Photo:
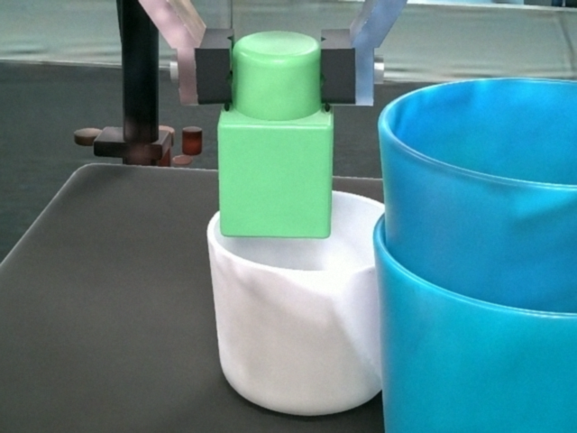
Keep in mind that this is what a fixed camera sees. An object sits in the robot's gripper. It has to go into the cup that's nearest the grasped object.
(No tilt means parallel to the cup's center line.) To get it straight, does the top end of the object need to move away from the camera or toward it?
Away
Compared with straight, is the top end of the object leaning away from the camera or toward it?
Toward
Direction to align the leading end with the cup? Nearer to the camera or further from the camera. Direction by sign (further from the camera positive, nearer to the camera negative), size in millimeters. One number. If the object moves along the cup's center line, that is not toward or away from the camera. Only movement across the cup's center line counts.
8
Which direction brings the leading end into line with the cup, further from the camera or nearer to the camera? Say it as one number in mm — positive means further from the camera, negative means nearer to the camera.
8
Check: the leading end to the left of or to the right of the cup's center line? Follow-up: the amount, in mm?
10 mm left
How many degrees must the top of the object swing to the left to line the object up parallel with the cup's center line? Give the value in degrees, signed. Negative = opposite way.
-1
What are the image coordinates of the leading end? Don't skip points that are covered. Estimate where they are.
[277, 214]
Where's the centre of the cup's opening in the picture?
[311, 229]
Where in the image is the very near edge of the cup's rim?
[311, 271]
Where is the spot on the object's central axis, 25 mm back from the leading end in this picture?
[277, 136]
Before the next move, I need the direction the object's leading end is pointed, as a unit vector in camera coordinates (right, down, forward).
[-0.01, 0.89, 0.46]
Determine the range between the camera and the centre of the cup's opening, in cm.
36.6 cm
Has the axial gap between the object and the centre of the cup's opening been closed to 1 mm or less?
No
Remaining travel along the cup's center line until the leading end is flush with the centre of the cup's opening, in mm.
8 mm
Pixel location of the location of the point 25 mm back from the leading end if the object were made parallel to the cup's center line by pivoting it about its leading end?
[279, 134]
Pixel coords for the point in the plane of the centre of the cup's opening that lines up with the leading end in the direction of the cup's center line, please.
[277, 239]
